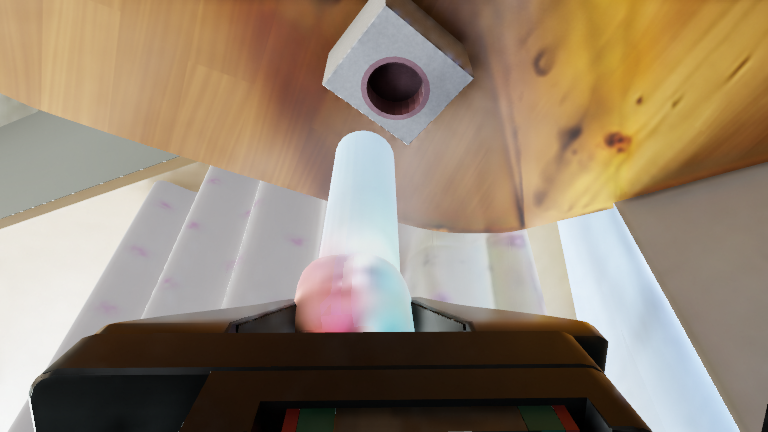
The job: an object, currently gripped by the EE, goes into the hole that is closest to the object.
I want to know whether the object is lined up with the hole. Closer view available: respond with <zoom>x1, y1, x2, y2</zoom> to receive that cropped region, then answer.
<zoom>190, 0, 550, 360</zoom>
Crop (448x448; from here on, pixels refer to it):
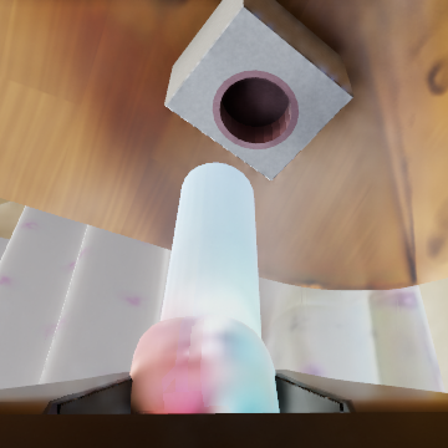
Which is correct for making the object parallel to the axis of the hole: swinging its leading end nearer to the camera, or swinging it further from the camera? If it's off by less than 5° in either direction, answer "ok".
nearer
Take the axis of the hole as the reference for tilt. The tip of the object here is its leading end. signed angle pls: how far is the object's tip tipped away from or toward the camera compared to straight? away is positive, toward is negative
+6°
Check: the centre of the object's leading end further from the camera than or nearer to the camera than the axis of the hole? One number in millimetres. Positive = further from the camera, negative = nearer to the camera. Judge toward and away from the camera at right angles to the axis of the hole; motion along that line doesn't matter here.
15.3
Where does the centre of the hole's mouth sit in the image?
(255, 111)
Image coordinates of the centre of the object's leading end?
(217, 194)
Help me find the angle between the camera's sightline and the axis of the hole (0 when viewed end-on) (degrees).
26°
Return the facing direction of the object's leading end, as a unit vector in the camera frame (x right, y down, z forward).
[0.00, -0.55, 0.83]
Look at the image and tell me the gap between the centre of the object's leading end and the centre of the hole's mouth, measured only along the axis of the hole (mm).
30.2 mm
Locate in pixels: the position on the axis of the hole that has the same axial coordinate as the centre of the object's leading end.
(257, 154)
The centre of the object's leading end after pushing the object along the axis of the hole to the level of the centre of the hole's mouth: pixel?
(220, 149)
